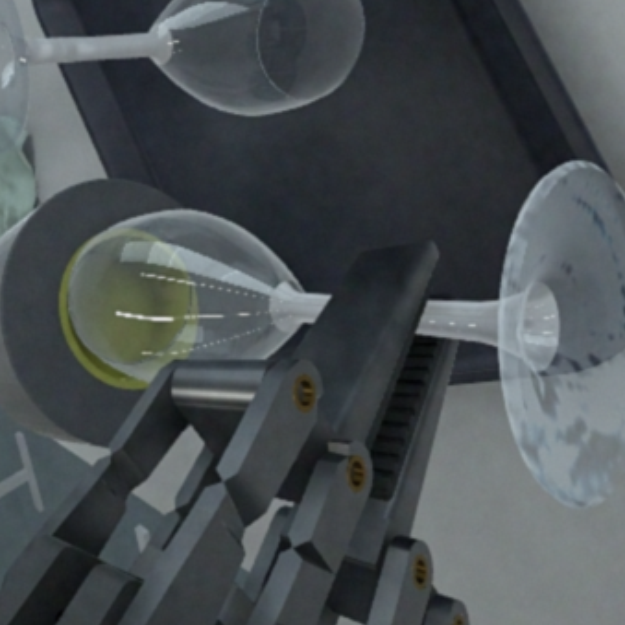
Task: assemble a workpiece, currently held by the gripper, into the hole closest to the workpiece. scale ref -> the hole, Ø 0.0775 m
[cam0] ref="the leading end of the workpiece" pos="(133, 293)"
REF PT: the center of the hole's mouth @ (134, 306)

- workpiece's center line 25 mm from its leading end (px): (158, 295)
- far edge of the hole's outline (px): (189, 290)
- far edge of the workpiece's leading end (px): (189, 279)
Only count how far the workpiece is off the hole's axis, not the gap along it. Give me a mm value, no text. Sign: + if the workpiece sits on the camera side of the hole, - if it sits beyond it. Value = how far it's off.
5.5
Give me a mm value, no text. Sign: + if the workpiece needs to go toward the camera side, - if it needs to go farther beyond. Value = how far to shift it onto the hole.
-5.5
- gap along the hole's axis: 10.5 mm
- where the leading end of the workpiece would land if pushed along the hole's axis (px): (123, 297)
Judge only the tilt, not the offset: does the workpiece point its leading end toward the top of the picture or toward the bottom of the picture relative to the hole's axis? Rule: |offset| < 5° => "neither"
up
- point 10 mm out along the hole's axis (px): (144, 303)
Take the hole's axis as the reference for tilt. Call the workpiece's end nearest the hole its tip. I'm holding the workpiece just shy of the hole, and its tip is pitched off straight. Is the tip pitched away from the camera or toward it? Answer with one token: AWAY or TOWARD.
AWAY
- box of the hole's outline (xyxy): [66, 235, 192, 381]
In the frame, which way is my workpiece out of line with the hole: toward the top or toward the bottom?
top
